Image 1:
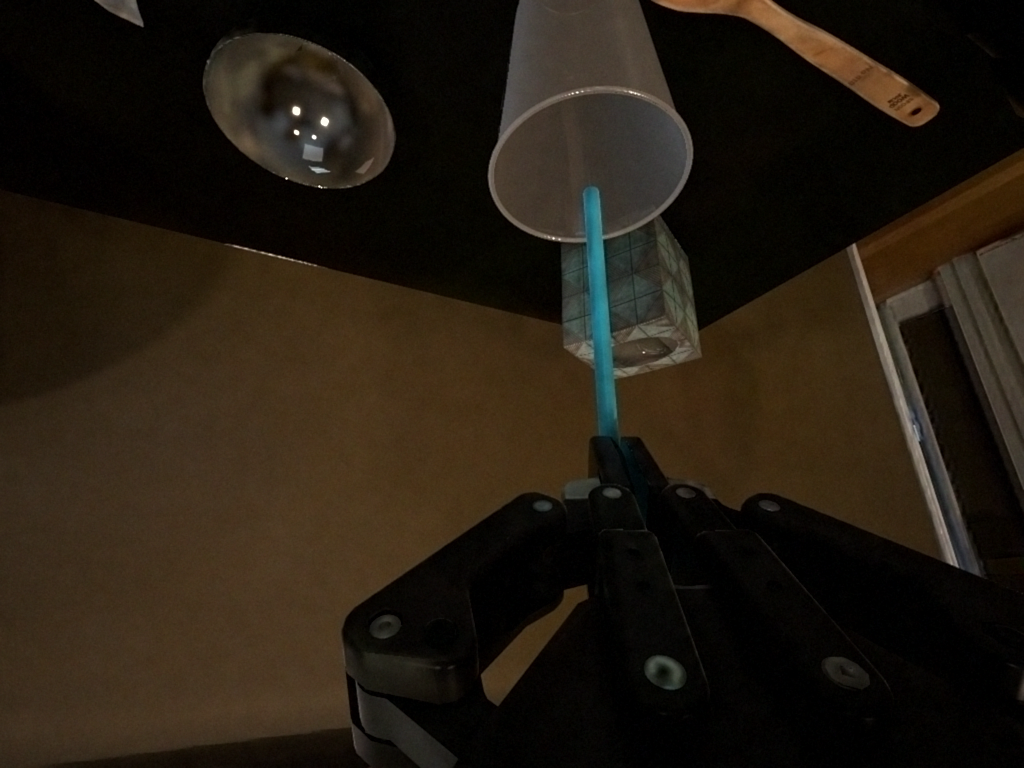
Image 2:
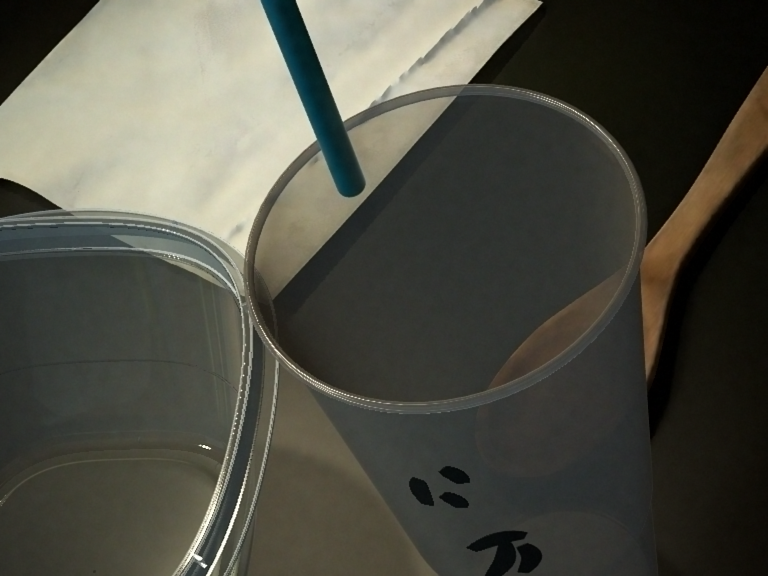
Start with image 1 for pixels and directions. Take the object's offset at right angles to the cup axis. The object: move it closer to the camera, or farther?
Farther
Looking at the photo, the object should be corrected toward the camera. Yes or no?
No
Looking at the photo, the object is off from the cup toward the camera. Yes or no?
Yes
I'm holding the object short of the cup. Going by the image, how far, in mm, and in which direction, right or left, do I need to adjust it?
0.9 mm, left
